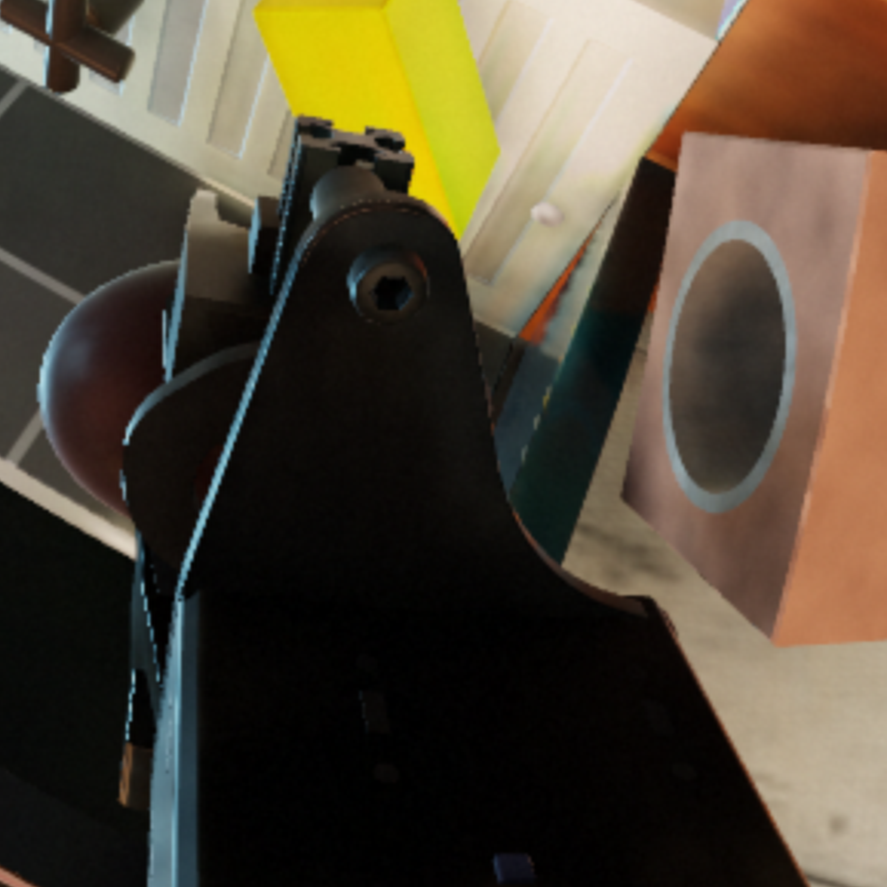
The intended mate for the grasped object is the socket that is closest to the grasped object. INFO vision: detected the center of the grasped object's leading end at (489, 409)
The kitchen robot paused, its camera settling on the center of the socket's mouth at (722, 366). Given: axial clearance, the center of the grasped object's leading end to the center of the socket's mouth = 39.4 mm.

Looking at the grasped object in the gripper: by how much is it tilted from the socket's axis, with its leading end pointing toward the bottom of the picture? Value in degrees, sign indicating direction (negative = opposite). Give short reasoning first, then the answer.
Leading end at (489, 409)
50 mm back along its center line: (127, 392)
If it were straight, that would be at (129, 364)
The difference has a component of 27.6 px toward the bottom of the picture
At about 7.31 px/mm, that's 27.6 / 7.31 = 3.8 mm
Its rear end leans asin(3.8 / 50) = 4° that way, so its leading end points toward the top of the picture
Final answer: -4

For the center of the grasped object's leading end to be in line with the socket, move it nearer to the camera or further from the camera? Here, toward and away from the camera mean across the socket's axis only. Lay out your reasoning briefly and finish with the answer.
Leading end at (489, 409), socket at (722, 366)
Gap along the axis ≈ 39.4 mm
Pushed straight in, it lands at (740, 426)
Its miss has a component of 23.0 px nearer to the camera
Scale that way ≈ 2.91 px/mm
Offset = 23.0 / 2.91 = 7.9 mm
Final answer: Further
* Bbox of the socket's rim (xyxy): [669, 239, 785, 493]
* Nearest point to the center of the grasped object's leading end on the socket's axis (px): (481, 345)
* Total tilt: 4°
